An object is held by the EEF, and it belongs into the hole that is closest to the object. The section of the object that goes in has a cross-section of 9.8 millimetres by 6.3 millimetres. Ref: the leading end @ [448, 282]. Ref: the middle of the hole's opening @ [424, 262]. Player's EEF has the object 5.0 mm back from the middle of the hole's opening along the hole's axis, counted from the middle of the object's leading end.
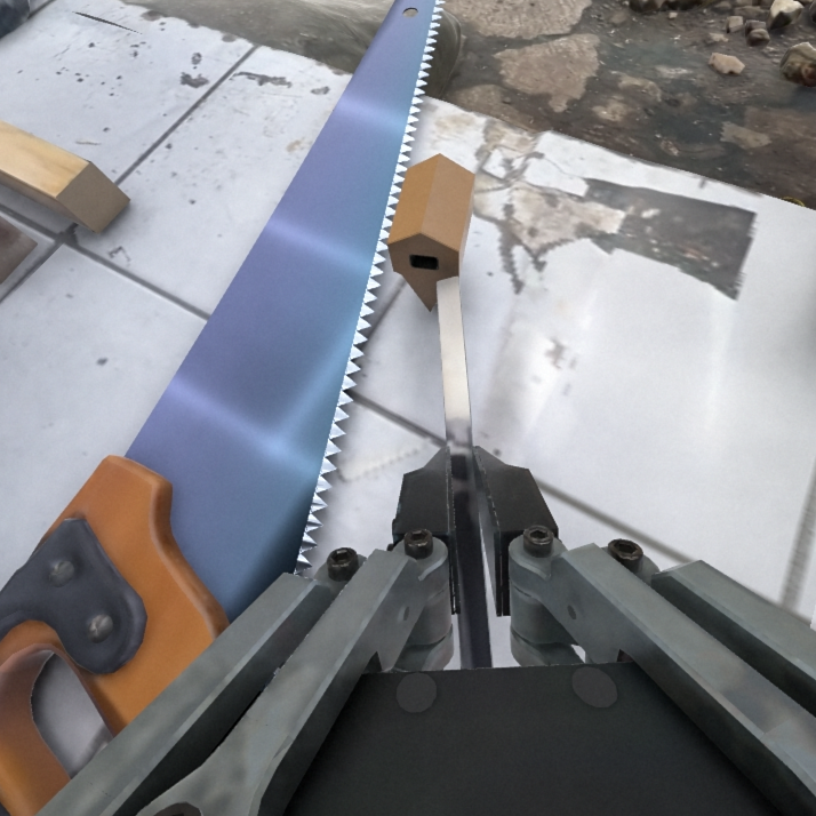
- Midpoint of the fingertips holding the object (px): [460, 451]
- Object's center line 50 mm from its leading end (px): [456, 389]
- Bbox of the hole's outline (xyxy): [409, 254, 438, 270]
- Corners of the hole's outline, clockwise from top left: [409, 254], [437, 257], [438, 270], [411, 267]
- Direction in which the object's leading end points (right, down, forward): [-0.04, -0.92, 0.39]
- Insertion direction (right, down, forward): [0.19, -0.93, 0.31]
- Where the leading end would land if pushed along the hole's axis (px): [450, 272]
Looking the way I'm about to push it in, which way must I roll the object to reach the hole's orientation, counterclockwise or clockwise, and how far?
Clockwise, 8.1°.
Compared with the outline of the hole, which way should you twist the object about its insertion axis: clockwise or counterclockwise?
Twist it clockwise.
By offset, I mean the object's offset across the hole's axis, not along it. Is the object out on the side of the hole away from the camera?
Yes
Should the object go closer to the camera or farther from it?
Closer
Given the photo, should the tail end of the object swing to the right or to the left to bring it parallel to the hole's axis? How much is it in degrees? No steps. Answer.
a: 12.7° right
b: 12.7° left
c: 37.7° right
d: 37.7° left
b
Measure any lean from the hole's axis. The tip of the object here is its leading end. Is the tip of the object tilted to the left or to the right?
The tip is tilted to the left.
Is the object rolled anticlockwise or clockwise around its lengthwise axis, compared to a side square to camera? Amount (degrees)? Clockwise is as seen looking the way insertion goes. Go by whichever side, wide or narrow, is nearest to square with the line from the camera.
Anticlockwise, 6.2°
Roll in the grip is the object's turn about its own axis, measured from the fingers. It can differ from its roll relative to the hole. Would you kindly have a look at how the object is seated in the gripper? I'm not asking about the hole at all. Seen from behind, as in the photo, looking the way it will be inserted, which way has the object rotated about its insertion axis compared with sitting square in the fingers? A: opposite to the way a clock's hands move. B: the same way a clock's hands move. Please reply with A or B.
A
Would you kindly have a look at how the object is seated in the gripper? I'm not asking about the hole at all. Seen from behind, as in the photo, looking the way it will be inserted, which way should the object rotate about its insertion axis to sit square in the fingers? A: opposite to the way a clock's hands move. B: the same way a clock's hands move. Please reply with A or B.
B
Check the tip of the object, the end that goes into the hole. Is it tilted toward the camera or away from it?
Away from it
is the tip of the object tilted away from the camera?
yes
